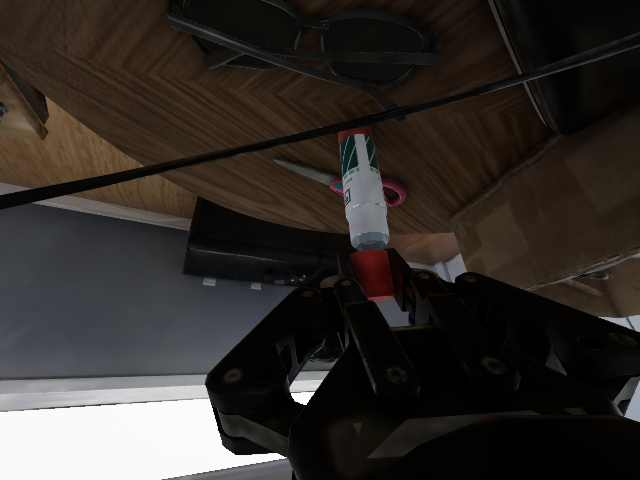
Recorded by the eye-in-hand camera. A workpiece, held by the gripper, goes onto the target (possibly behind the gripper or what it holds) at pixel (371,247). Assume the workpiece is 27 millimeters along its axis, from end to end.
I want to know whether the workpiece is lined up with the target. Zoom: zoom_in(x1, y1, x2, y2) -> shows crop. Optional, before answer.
zoom_in(330, 210, 430, 310)
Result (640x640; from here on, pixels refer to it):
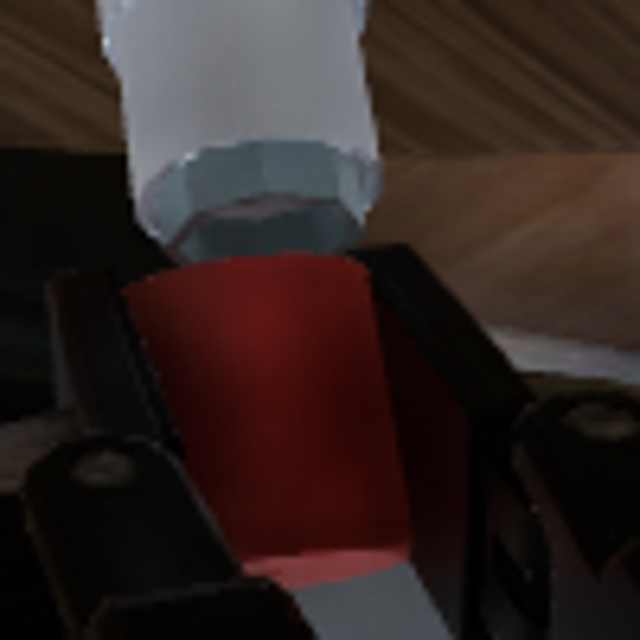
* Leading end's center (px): (233, 296)
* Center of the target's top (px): (263, 241)
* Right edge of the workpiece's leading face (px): (372, 276)
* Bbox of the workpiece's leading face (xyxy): [97, 251, 371, 336]
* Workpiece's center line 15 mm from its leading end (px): (257, 449)
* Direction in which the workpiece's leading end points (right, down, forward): [-0.09, -0.93, 0.35]
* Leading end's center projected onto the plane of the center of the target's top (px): (230, 273)
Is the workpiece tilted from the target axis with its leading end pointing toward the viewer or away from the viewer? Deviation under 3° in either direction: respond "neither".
Toward
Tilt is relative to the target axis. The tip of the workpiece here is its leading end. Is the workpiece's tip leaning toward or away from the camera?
It's leaning toward the camera.
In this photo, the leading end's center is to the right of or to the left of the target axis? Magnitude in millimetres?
Left, 3.5 mm
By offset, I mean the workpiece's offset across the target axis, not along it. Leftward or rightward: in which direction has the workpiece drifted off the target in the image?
Leftward
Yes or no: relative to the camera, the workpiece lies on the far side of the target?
Yes
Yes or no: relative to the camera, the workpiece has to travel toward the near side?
Yes
